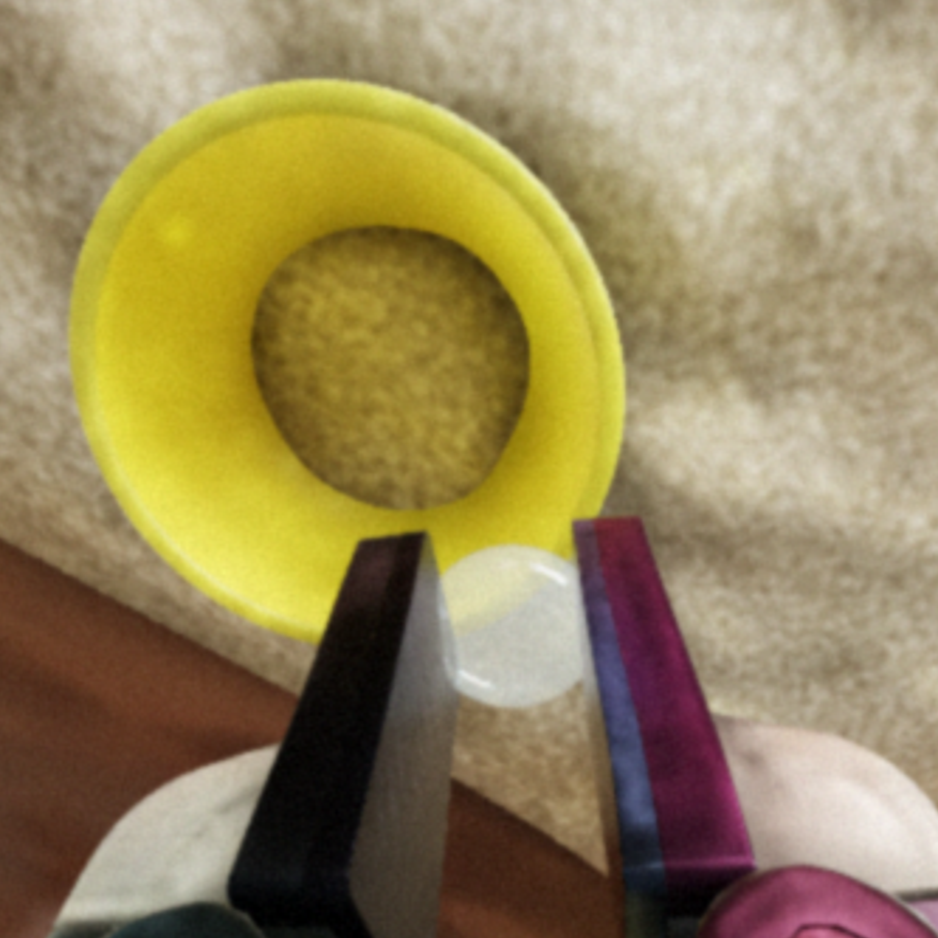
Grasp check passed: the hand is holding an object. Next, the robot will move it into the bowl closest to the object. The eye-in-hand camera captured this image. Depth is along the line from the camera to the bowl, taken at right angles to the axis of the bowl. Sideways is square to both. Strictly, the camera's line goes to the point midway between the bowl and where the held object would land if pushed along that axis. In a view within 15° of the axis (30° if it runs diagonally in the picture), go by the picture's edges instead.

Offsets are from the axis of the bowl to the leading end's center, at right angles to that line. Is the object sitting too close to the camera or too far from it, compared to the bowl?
Too far
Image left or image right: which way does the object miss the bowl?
Image right
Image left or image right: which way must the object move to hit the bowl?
Image left
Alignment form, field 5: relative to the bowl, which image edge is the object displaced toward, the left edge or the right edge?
Right edge
